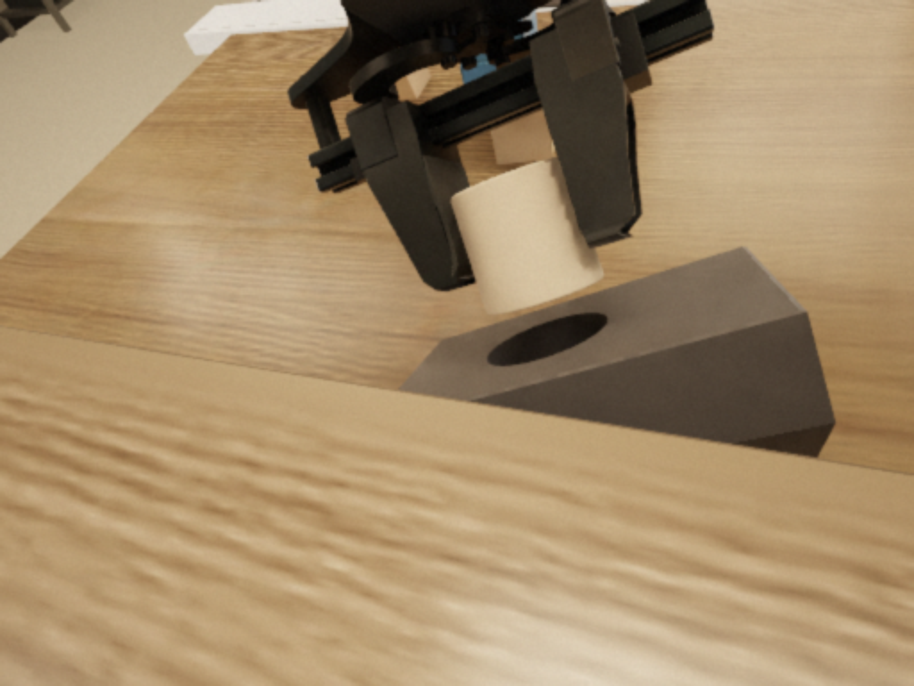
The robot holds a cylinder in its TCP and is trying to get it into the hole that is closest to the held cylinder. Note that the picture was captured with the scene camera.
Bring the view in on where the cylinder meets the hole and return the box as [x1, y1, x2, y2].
[440, 100, 710, 370]
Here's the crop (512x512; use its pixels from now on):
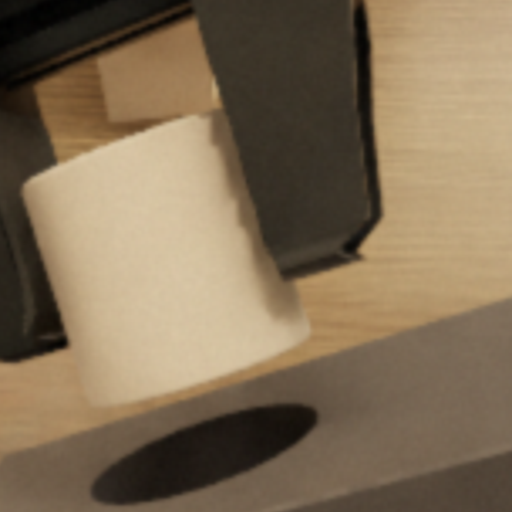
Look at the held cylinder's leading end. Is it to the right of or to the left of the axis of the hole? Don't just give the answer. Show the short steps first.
Leading end at [198, 370], hole at [201, 452]
Gap along the axis ≈ 11.5 mm
Pushed straight in, it lands at [227, 449]
Its miss has a component of 25.2 px to the right
Scale that way ≈ 7.39 px/mm
Offset = 25.2 / 7.39 = 3.4 mm
Answer: right
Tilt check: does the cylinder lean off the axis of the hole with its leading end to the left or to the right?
left
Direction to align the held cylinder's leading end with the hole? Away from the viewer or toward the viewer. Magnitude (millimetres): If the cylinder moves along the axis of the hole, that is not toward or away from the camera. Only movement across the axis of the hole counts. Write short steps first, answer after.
Leading end at [198, 370], hole at [201, 452]
Gap along the axis ≈ 11.5 mm
Pushed straight in, it lands at [227, 449]
Its miss has a component of 6.5 px toward the viewer
Scale that way ≈ 1.97 px/mm
Offset = 6.5 / 1.97 = 3.3 mm
Answer: away, 3.3 mm
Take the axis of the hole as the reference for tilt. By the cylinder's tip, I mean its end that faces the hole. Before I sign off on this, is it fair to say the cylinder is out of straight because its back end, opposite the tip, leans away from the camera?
Yes
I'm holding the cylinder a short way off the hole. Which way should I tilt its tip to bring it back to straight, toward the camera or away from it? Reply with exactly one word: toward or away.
away
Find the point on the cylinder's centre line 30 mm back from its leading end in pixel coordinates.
[128, 149]
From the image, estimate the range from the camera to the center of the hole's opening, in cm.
15.8 cm
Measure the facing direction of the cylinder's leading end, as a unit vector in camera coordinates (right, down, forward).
[0.32, 0.93, 0.15]
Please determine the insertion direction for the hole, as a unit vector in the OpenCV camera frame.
[0.37, 0.90, 0.22]
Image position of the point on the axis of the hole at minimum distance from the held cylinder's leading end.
[172, 374]
